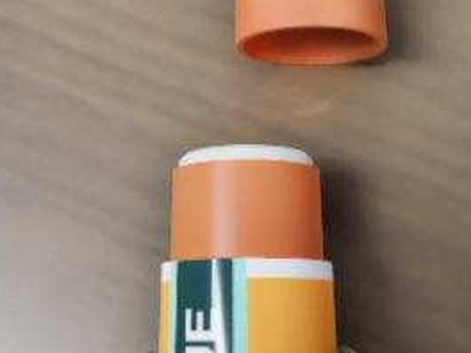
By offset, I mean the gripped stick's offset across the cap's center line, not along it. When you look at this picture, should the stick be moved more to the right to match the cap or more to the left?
right
